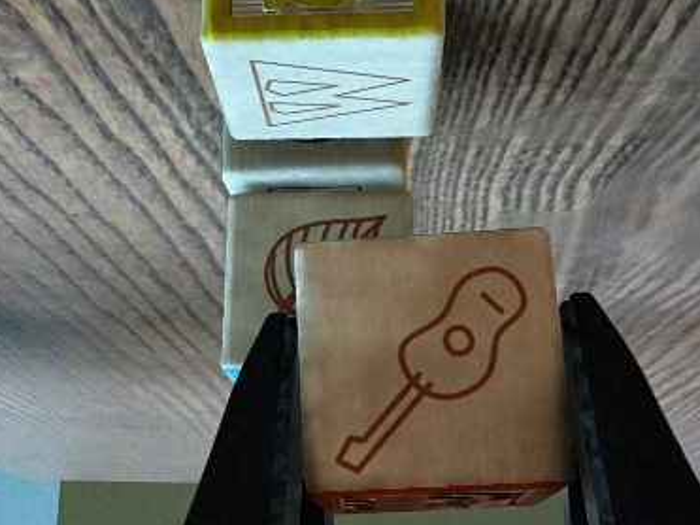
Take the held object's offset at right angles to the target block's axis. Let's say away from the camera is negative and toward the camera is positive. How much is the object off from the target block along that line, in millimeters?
-3 mm

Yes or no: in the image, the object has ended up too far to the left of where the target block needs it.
No

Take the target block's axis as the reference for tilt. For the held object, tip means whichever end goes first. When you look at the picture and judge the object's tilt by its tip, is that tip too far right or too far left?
The tip is too far left.

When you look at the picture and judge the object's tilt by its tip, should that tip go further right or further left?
The tip should go further right.

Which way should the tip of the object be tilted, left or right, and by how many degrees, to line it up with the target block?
Right, 4 degrees
